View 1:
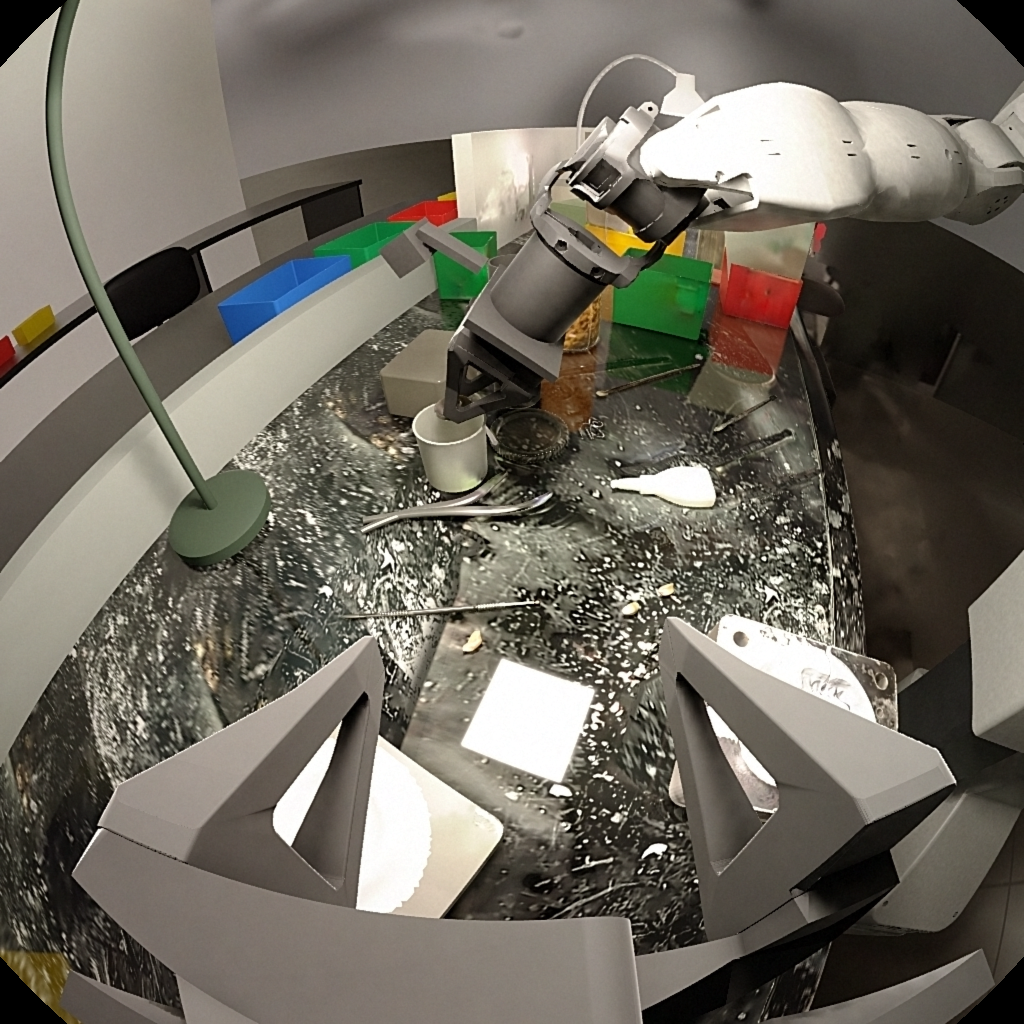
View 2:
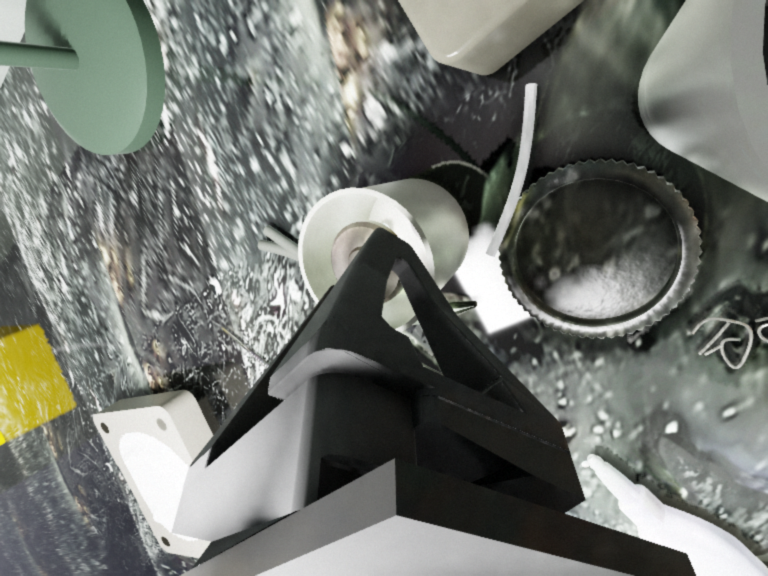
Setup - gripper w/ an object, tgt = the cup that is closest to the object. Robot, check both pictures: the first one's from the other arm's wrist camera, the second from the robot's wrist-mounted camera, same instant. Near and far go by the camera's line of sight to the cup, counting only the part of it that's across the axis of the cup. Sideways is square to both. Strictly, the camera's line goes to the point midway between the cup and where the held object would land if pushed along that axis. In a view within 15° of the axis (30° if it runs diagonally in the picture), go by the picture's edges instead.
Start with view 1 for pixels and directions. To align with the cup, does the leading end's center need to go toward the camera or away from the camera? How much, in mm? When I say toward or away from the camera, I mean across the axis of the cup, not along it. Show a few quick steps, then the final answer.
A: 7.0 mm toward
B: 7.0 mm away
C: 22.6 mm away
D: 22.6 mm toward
View 1: leading end at (453, 410), cup at (449, 421)
View 2: leading end at (372, 261), cup at (361, 266)
Let g be the gap along the axis, d the offset away from view 1's camera, and s the offset to the right in view 1
s ≈ 4.9 mm
In view 1 it looks 8.2 mm out along the axis: 0.81 g + 0.58 d = 8.2
In view 2 it looks -4.2 mm out along the axis: 0.56 g - 0.7 d - 0.44 s = -4.2
Solving: g = 5.1 mm, d = 7.0 mm
So: A

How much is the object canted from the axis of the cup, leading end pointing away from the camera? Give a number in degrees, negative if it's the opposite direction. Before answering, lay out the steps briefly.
If it were straight, the object would be seen about 55° from end-on
It's seen about 55° from end-on
Its rear end leans 55 - 55 = 0°
So: 0
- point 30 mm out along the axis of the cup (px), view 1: (444, 389)
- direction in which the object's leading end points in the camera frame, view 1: [0.07, 0.67, 0.74]
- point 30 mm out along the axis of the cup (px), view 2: (317, 292)
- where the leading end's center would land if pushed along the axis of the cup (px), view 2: (378, 257)
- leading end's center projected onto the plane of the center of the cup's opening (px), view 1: (454, 415)
